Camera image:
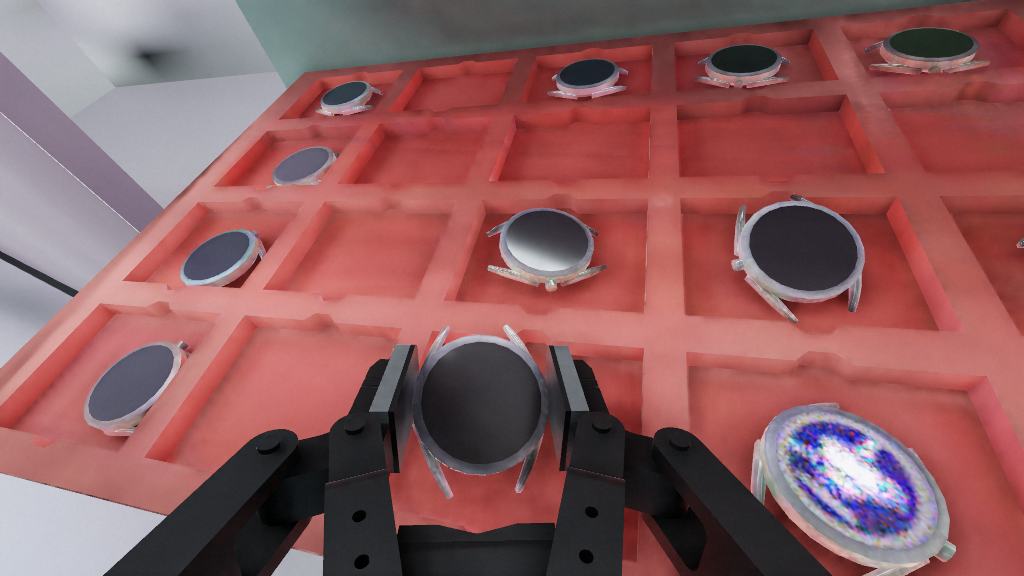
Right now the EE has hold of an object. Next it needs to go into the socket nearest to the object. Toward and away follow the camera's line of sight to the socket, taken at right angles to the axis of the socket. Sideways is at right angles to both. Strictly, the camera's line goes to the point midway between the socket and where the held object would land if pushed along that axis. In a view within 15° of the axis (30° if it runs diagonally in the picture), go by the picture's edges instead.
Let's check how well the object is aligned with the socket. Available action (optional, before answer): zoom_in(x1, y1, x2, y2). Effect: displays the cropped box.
zoom_in(190, 56, 710, 576)
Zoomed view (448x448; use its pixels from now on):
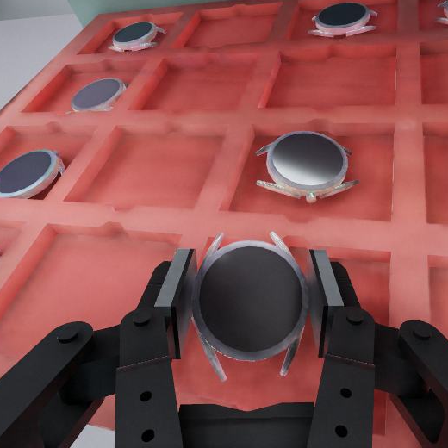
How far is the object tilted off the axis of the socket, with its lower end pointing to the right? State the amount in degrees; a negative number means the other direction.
-10
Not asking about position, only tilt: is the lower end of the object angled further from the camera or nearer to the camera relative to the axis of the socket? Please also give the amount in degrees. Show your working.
Lower end at [249, 300]
10 mm back along its center line: [251, 296]
If it were straight, that would be at [243, 290]
The difference has a component of 8.3 px nearer to the camera
At about 2.28 px/mm, that's 8.3 / 2.28 = 3.6 mm
Its tail end leans asin(3.6 / 10) = 21° that way, so its lower end points further from the camera
Answer: 21° further
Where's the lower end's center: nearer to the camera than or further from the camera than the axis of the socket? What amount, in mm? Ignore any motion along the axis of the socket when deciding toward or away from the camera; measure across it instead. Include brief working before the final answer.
Lower end at [249, 300], socket at [278, 315]
Gap along the axis ≈ 12.2 mm
Pushed straight in, it lands at [256, 312]
Its miss has a component of 13.3 px further from the camera
Scale that way ≈ 2.15 px/mm
Offset = 13.3 / 2.15 = 6.2 mm
Answer: 6.2 mm further
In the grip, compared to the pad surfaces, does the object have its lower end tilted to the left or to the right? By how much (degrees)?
6° left
